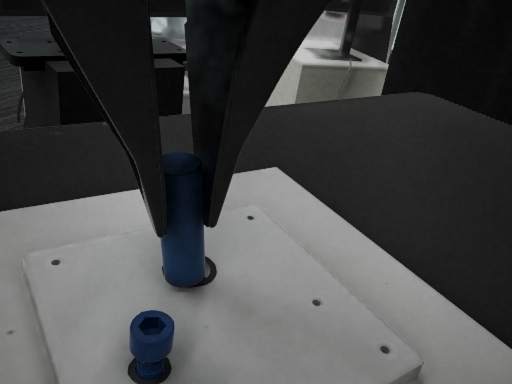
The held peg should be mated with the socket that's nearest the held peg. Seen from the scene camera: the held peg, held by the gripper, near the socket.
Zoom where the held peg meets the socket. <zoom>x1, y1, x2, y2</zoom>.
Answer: <zoom>60, 120, 270, 330</zoom>
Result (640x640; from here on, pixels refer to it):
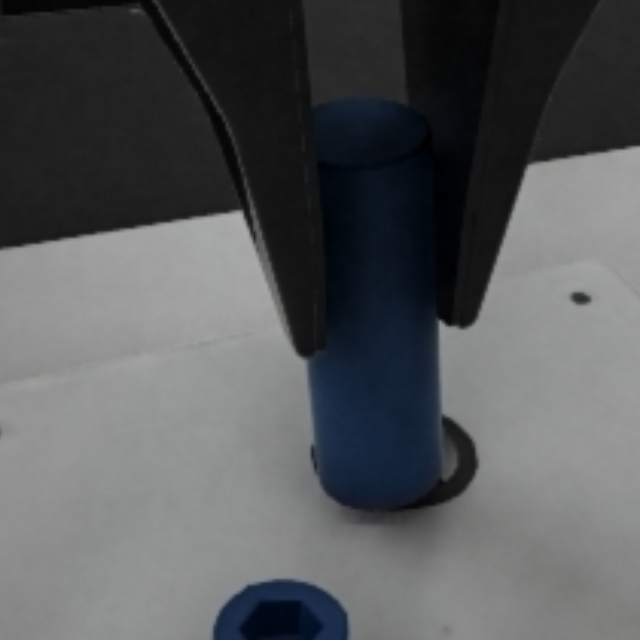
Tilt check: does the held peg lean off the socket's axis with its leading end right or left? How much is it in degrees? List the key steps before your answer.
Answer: Leading end at [381, 469]
30 mm back along its center line: [367, 278]
If it were straight, that would be at [399, 272]
The difference has a component of 31.1 px left
At about 8.62 px/mm, that's 31.1 / 8.62 = 3.6 mm
Its tail end leans asin(3.6 / 30) = 7° that way, so its leading end points right
So: Right, 7 deg
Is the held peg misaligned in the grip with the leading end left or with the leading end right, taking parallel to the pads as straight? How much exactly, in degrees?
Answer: 0 deg
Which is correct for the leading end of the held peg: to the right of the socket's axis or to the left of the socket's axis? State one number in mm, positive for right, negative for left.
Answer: -1.5
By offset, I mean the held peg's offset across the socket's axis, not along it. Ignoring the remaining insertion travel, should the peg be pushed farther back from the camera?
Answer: Yes.
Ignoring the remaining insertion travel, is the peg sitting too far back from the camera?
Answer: No.
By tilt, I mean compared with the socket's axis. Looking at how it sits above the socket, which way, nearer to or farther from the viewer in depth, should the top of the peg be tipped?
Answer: Away from the viewer
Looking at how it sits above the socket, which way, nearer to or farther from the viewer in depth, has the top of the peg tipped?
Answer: Toward the viewer
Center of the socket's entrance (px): [394, 453]
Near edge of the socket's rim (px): [390, 497]
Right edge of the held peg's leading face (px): [443, 467]
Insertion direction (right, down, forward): [-0.15, 0.86, 0.49]
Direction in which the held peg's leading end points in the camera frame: [-0.03, 0.84, 0.54]
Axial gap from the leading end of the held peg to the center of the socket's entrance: 2.0 mm
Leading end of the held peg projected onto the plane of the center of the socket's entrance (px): [379, 481]
